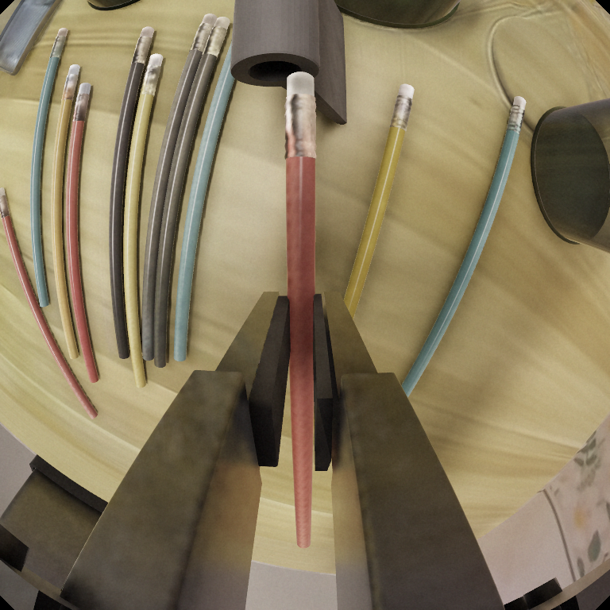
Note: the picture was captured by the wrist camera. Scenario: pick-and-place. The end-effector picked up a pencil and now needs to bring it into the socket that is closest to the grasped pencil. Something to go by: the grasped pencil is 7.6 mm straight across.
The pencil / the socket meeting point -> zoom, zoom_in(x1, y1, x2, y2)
zoom_in(190, 50, 370, 230)
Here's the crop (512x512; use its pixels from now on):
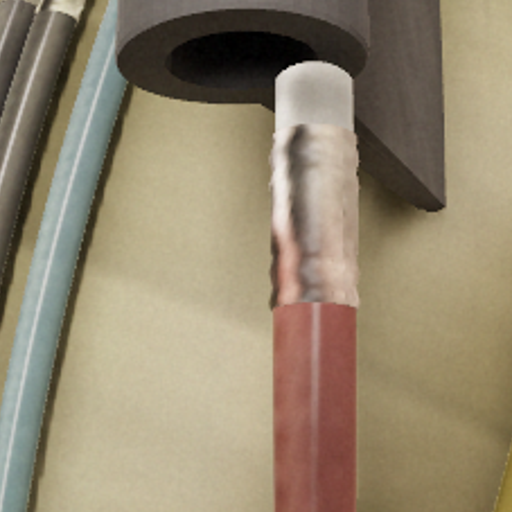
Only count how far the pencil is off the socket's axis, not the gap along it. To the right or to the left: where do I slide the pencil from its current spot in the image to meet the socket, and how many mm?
To the left, 6.3 mm
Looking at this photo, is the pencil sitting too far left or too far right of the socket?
It's sitting too far right.
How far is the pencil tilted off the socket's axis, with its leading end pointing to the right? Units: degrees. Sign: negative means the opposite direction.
0.4
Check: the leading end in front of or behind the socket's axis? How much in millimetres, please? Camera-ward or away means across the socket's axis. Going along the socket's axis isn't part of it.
0.2 mm behind
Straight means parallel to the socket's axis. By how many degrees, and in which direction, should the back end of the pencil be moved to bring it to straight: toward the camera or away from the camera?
3.3°, away from the camera
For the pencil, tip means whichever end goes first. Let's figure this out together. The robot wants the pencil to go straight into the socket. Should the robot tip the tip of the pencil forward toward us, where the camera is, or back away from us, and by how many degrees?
Forward toward us, 3.3 degrees.
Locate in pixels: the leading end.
(314, 74)
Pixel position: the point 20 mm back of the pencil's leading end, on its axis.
(314, 277)
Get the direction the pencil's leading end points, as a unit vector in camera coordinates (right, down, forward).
[0.00, -0.95, -0.30]
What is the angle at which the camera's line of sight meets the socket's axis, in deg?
65.0
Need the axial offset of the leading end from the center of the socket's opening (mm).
1.2
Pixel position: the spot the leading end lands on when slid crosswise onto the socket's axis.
(241, 73)
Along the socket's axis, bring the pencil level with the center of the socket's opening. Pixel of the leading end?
(314, 62)
